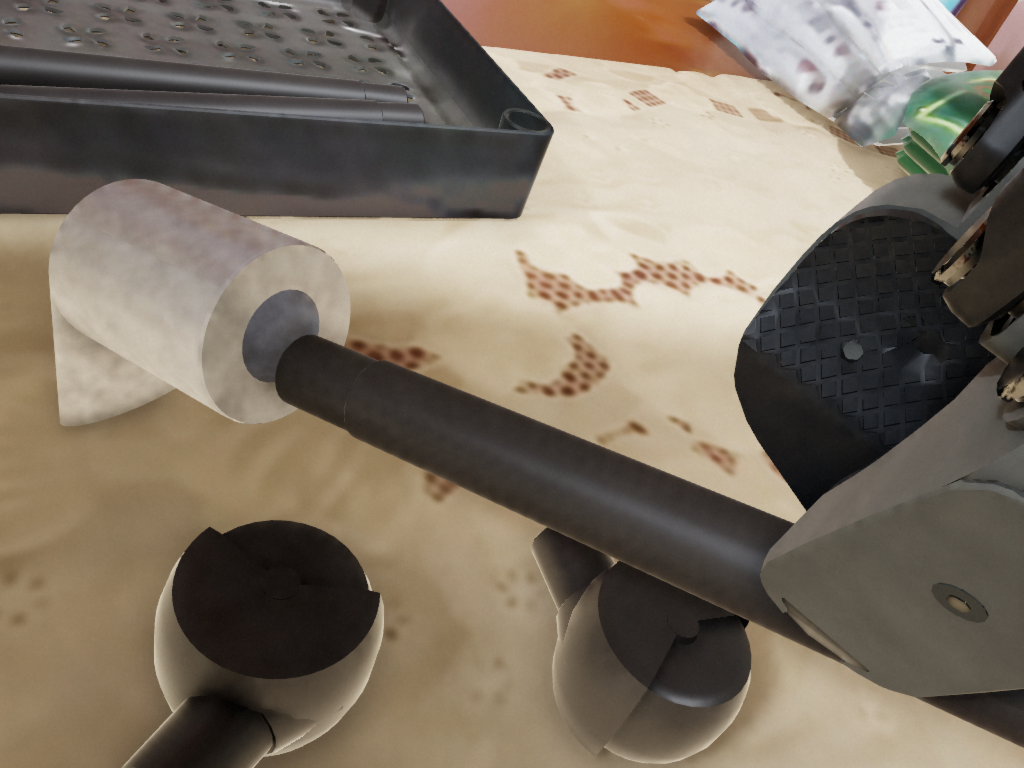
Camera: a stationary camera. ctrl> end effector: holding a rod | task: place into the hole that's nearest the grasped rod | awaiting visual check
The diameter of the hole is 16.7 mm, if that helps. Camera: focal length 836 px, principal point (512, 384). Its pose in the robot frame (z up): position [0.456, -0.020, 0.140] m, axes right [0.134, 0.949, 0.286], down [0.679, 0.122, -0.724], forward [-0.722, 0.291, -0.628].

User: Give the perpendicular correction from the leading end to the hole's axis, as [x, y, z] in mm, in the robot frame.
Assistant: [0.0, -2.3, 5.9]
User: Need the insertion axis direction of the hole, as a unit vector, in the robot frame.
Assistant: [-0.69, -0.67, -0.26]
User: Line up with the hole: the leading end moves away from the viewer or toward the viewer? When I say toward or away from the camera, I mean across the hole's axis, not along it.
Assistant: toward
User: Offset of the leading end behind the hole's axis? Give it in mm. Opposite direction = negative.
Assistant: +5
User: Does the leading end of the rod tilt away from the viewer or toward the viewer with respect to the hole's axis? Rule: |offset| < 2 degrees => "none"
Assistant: none
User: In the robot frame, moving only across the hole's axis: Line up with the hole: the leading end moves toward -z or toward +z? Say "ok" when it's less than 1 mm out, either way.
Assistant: +z
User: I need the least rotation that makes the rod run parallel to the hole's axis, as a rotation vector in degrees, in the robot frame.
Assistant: [-1, 2, -3]
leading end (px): (300, 368)
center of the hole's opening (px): (282, 336)
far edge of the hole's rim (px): (311, 351)
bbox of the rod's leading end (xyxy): [272, 333, 326, 403]
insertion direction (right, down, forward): [-0.81, -0.36, 0.47]
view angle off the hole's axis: 47 degrees
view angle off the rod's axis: 50 degrees
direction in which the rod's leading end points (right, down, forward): [-0.84, -0.32, 0.45]
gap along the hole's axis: 2 mm
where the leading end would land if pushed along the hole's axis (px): (291, 364)
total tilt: 3 degrees
